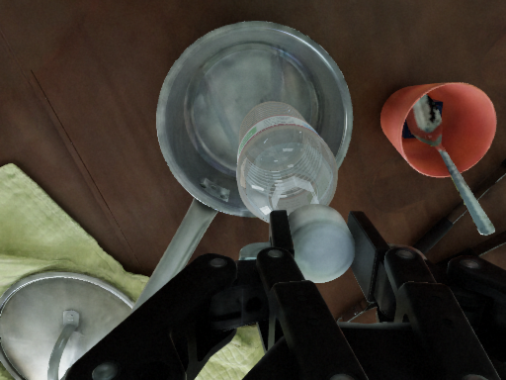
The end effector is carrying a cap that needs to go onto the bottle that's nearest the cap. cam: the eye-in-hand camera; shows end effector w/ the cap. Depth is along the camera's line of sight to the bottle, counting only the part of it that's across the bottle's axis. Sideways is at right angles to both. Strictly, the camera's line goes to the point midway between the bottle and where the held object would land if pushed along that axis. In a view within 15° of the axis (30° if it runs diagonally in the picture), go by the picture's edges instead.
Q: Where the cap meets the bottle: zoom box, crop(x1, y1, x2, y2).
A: crop(260, 180, 390, 310)
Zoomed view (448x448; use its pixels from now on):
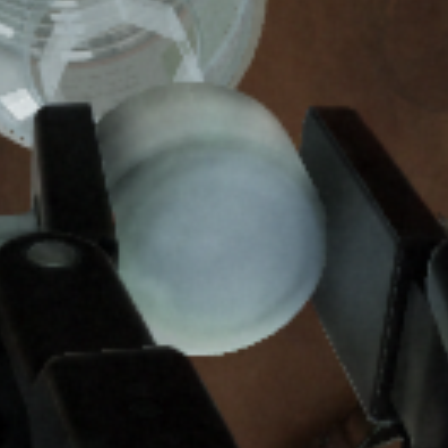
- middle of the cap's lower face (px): (183, 188)
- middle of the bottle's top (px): (125, 90)
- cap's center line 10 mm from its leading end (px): (196, 225)
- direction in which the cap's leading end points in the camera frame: [-0.02, -0.34, 0.94]
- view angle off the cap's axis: 28°
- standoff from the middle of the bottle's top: 33.5 mm
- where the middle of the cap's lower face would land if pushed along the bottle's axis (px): (146, 90)

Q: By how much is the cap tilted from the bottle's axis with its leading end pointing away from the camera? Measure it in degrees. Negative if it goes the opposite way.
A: 0
